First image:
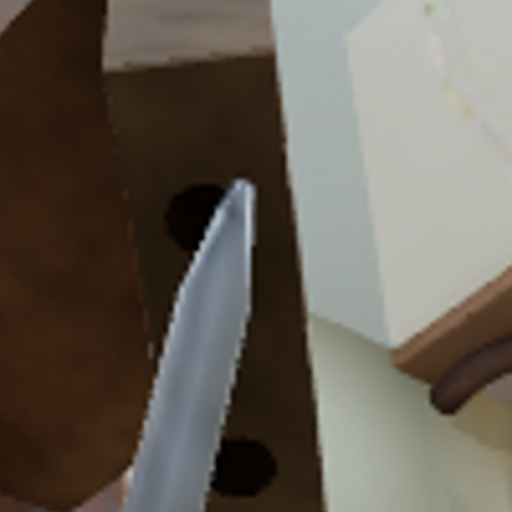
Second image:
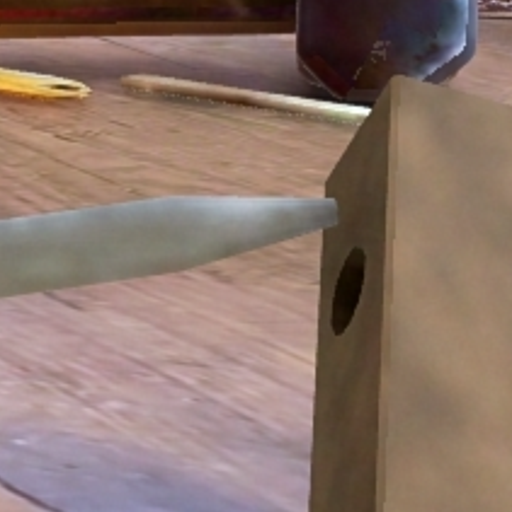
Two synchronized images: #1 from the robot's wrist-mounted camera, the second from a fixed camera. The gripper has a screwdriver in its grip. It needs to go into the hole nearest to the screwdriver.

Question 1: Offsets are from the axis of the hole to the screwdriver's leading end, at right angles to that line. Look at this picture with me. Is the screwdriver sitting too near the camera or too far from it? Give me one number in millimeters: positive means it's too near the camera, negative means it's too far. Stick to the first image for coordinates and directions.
+4.3 mm
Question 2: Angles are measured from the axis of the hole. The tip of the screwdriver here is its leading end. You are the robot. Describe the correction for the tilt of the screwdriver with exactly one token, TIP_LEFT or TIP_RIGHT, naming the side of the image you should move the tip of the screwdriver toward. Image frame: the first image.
TIP_LEFT
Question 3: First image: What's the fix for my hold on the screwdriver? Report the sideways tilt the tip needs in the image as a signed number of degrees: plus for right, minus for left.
-13°
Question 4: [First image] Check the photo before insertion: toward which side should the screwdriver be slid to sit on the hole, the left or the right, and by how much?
The left, 3.1 mm
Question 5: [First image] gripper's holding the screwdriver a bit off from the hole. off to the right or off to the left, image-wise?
to the right
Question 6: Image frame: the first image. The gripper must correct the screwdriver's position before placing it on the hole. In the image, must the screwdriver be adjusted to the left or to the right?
To the left
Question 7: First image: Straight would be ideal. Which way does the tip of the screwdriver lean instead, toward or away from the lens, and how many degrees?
Toward the lens, 18°
